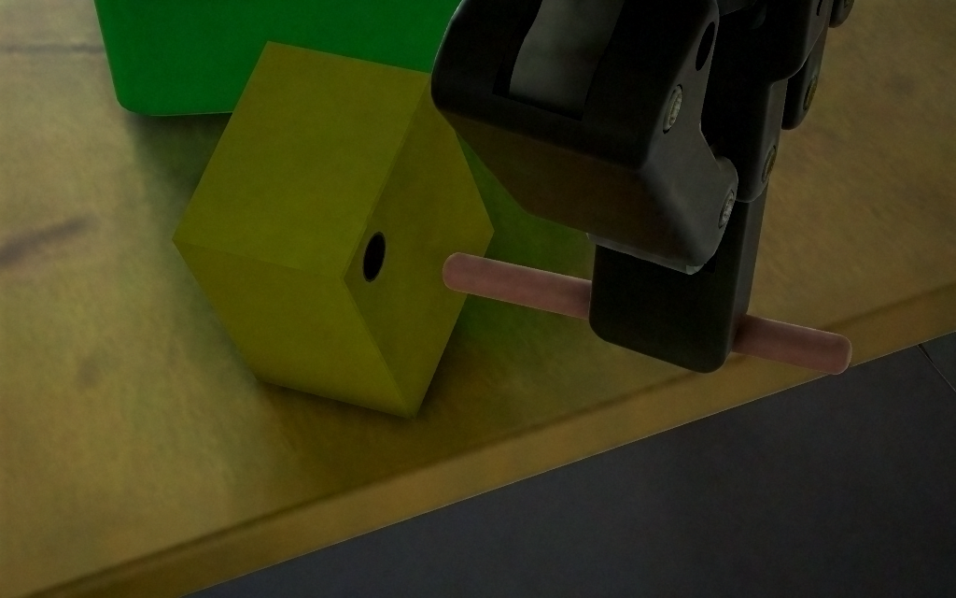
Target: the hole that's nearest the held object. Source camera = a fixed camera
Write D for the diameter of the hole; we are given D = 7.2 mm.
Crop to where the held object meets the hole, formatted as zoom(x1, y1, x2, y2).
zoom(310, 110, 600, 400)
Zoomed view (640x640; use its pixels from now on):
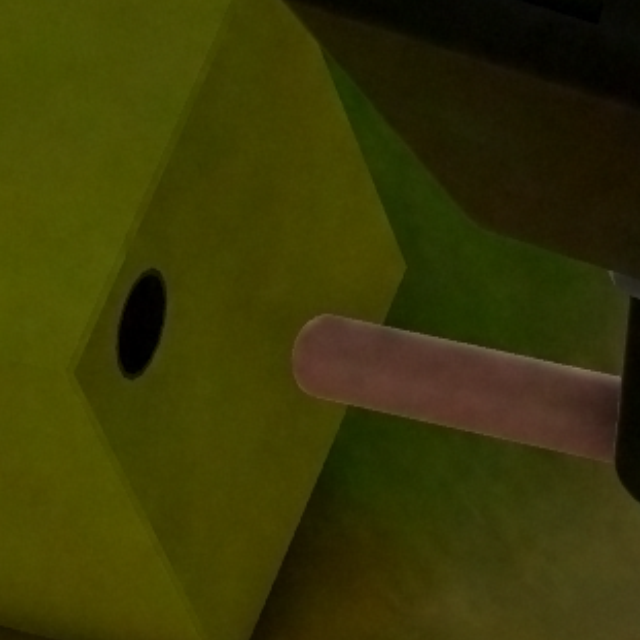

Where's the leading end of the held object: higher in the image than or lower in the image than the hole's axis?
Higher

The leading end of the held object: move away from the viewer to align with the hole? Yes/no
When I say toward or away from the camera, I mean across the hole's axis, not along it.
No

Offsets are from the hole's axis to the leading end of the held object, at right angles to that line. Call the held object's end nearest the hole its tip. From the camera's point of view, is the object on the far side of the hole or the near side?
The far side
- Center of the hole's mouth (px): (141, 324)
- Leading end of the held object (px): (300, 350)
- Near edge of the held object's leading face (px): (285, 347)
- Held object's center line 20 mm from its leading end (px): (559, 407)
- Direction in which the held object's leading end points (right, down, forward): [-0.91, -0.20, 0.37]
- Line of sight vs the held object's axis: 67.7°
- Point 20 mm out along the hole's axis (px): (397, 383)
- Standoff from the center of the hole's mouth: 11.6 mm
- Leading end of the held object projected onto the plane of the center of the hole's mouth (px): (153, 316)
